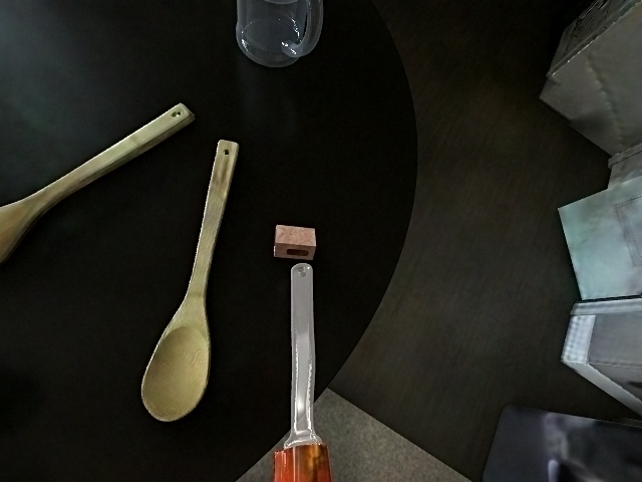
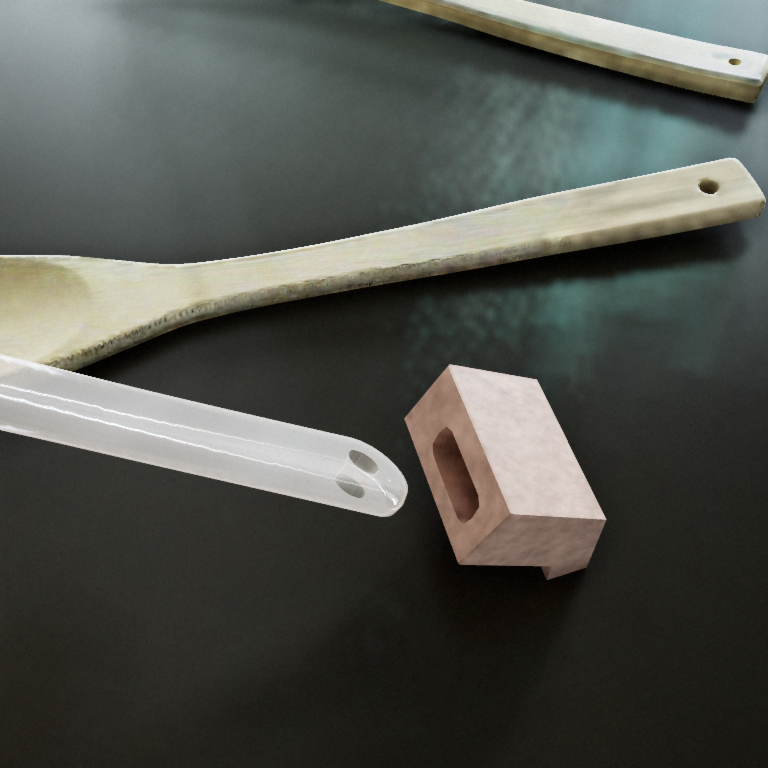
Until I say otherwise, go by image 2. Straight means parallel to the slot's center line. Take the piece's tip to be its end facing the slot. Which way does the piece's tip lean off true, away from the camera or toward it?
Away

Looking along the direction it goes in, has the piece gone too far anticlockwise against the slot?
Yes

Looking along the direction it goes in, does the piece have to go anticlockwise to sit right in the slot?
No

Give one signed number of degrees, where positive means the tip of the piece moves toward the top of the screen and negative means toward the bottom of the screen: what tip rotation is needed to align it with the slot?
6

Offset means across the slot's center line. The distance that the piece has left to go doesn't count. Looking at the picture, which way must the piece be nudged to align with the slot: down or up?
Up

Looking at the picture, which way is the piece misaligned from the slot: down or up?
Down

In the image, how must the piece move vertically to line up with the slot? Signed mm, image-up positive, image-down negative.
+3 mm

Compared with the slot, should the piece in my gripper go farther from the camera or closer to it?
It should go farther from the camera.
